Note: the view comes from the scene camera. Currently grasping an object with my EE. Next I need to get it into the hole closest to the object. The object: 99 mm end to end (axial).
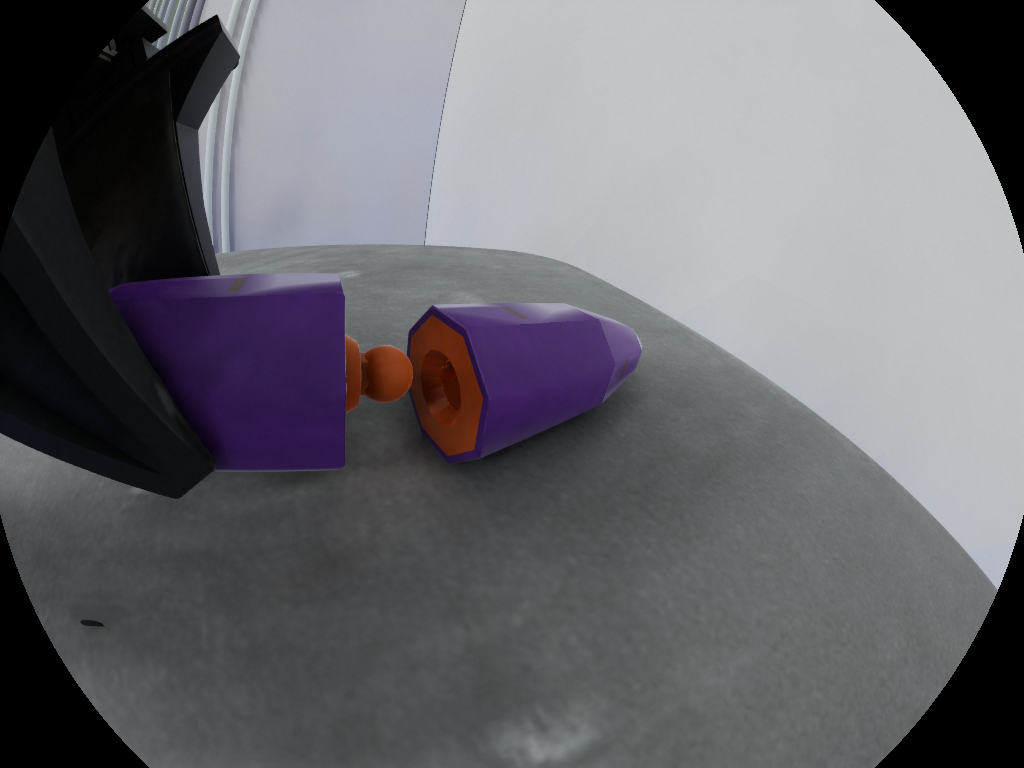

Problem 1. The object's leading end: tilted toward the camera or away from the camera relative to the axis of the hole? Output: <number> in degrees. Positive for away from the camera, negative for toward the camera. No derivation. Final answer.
-7
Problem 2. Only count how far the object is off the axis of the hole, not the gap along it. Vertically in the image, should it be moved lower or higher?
Lower
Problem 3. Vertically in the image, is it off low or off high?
High
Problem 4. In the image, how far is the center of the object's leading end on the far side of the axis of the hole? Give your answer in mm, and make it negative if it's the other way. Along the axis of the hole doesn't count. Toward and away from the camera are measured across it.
-6.0
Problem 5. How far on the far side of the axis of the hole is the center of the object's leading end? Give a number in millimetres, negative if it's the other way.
-6.0
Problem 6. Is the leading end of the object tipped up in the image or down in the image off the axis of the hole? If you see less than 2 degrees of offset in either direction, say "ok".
down
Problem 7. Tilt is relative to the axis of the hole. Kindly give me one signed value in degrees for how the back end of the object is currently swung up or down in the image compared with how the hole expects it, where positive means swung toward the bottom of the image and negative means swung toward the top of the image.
-11°
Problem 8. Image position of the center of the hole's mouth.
(439, 388)
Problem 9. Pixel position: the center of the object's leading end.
(411, 373)
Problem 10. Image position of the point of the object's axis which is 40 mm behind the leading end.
(205, 376)
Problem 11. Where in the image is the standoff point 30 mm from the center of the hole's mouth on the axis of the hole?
(306, 420)
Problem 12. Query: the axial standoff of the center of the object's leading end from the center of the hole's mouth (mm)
8.6 mm
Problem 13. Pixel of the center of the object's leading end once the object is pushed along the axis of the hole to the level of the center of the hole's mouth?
(448, 366)
